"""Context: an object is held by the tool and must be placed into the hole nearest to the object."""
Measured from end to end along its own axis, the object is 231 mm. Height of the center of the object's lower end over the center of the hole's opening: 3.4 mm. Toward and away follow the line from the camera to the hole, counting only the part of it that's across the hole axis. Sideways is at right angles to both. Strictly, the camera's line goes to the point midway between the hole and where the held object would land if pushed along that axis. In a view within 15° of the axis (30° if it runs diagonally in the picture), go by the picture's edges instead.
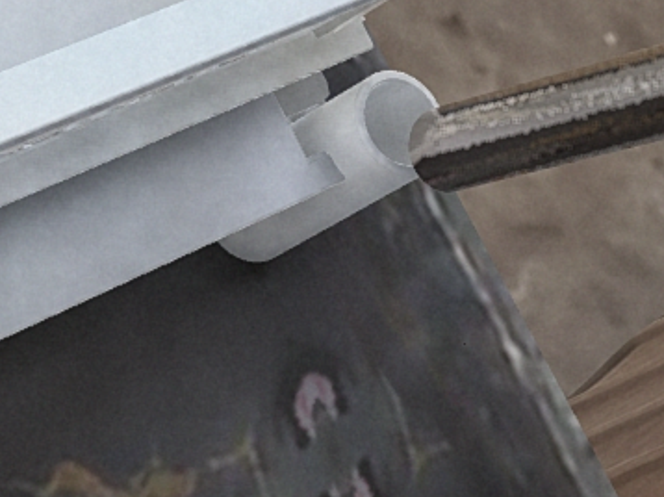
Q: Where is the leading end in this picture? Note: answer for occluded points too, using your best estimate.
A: (445, 149)
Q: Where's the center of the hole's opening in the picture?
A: (402, 121)
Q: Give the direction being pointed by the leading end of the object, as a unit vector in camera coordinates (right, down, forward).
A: [-0.48, 0.14, 0.86]
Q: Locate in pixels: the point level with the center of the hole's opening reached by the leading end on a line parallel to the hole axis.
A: (434, 155)
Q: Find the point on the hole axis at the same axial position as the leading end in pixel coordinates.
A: (412, 115)
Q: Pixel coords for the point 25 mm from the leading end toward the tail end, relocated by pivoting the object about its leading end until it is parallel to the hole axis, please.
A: (526, 103)
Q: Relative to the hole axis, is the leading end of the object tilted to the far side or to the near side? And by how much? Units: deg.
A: 8° to the far side
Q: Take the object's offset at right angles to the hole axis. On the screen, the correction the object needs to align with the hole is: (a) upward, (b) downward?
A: (a) upward
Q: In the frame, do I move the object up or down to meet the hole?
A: up
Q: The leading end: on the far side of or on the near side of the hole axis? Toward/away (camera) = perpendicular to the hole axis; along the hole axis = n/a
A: far side
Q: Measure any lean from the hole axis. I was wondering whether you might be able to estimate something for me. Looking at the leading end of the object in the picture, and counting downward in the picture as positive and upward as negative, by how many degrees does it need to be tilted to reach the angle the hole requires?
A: +8°
